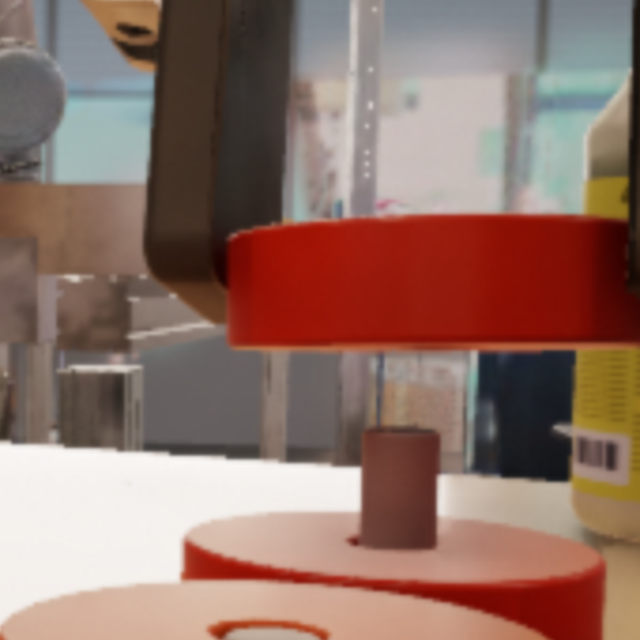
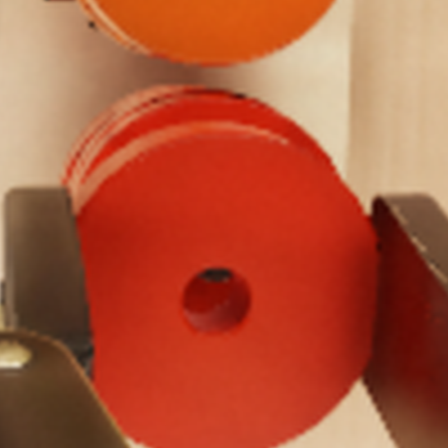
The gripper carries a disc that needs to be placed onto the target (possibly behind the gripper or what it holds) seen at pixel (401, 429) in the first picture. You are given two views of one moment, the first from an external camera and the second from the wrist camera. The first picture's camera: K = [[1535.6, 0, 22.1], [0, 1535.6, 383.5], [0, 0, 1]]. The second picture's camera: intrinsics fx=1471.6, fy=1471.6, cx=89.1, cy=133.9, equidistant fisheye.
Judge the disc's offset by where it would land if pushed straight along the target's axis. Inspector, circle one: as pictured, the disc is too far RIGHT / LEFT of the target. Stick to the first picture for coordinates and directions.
Right

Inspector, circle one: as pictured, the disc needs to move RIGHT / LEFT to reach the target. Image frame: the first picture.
Left

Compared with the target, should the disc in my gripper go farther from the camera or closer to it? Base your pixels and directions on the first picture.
It should go closer to the camera.

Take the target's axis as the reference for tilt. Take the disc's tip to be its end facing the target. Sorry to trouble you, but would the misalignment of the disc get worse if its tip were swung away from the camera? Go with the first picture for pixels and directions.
No

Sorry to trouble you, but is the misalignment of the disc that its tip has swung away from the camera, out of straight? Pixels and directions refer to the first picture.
No

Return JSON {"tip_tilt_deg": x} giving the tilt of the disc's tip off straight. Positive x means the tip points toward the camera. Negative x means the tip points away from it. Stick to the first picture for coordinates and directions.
{"tip_tilt_deg": 4}

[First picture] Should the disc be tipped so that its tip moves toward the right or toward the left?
Its tip should move toward the left.

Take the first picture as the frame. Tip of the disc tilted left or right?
Right
